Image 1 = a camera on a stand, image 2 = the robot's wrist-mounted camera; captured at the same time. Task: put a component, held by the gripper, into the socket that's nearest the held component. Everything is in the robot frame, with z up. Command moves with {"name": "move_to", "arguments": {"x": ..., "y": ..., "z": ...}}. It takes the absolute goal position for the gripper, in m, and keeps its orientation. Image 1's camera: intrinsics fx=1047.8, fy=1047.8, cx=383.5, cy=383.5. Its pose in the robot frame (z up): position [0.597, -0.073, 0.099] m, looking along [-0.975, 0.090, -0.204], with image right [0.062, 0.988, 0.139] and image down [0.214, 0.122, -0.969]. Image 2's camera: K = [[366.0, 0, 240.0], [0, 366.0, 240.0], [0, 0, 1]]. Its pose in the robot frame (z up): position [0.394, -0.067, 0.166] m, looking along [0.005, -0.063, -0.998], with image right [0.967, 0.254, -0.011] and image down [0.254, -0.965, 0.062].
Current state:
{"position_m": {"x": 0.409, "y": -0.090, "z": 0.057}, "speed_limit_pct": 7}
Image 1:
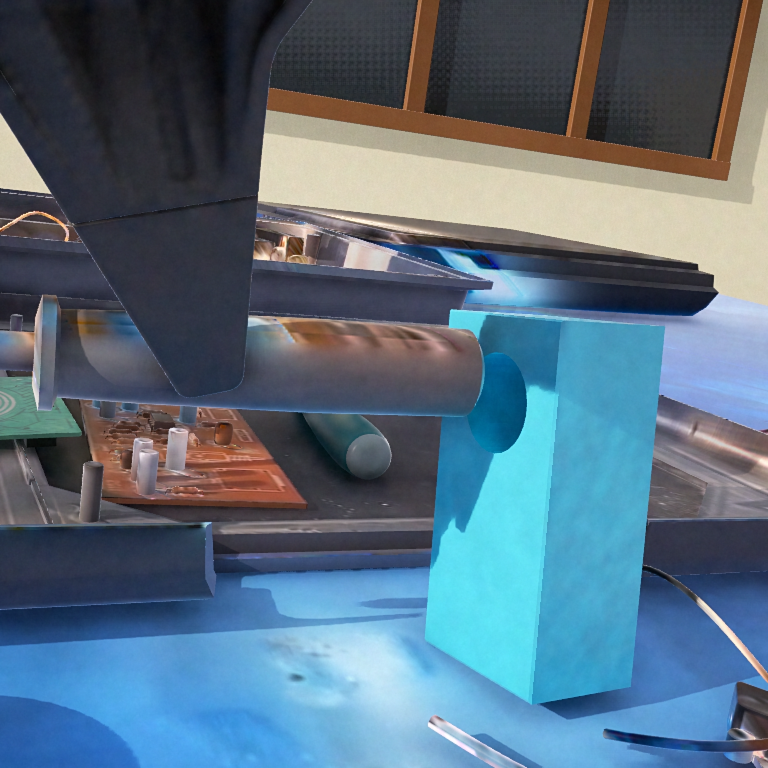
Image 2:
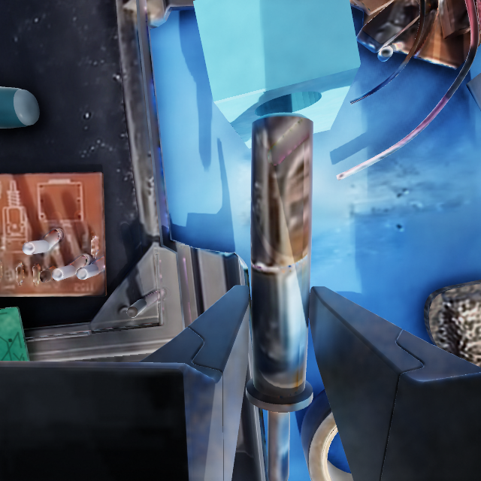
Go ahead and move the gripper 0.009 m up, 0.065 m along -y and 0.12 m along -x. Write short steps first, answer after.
Now at {"x": 0.409, "y": -0.090, "z": 0.057}
Move by {"x": -0.120, "y": -0.065, "z": 0.009}
x: 0.409 - 0.120 = 0.289
y: -0.090 - 0.065 = -0.155
z: 0.057 + 0.009 = 0.066
Final answer: {"name": "move_to", "arguments": {"x": 0.289, "y": -0.155, "z": 0.066}}

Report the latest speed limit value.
7%

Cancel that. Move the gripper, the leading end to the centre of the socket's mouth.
{"name": "move_to", "arguments": {"x": 0.410, "y": -0.084, "z": 0.052}}
